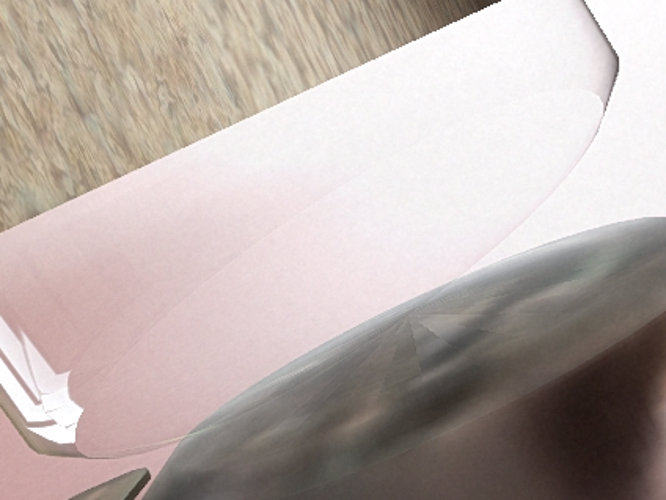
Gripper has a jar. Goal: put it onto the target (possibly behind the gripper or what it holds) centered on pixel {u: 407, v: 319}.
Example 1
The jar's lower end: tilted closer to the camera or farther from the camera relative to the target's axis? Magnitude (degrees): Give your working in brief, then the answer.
If it were straight, the jar would be seen about 83° from end-on
It's seen about 77° from end-on
Its top leans 83 - 77 = 6° closer to the camera, so its lower end points farther from the camera
Answer: Farther, 6°

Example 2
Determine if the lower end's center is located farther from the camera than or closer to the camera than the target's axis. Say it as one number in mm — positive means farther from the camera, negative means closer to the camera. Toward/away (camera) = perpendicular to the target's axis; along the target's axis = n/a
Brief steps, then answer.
Lower end at (332, 266), target at (407, 319)
Gap along the axis ≈ 8.0 mm
Pushed straight on, it lands at (364, 331)
Its miss has a component of 7.8 px farther from the camera
Scale that way ≈ 1.41 px/mm
Offset = 7.8 / 1.41 = 5.5 mm
Answer: 5.5

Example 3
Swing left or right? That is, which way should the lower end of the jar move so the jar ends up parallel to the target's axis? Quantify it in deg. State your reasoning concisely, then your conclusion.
Lower end at (332, 266)
30 mm back along its center line: (179, 36)
If it were straight, that would be at (212, 16)
The difference has a component of 37.9 px left
At about 9.38 px/mm, that's 37.9 / 9.38 = 4.0 mm
Its top leans asin(4.0 / 30) = 8° that way, so its lower end points right
Answer: Left, 8°
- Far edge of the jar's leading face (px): (302, 207)
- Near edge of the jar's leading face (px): (373, 345)
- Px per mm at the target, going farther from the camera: 1.5
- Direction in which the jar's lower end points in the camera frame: [0.55, 0.81, 0.23]
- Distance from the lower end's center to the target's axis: 7.3 mm
